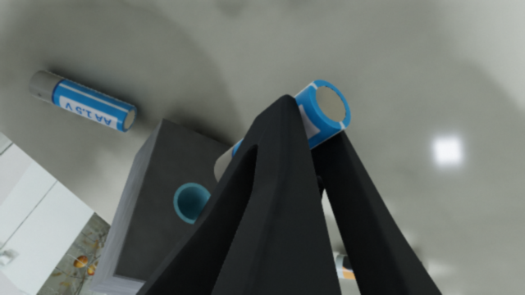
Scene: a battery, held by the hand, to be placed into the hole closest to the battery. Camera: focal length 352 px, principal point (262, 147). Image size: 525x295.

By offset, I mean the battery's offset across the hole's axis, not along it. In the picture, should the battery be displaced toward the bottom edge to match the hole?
No

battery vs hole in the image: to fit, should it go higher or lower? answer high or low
high

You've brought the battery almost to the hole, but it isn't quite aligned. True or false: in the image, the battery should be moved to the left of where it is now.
False

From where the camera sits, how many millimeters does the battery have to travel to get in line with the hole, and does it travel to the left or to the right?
2 mm, to the right
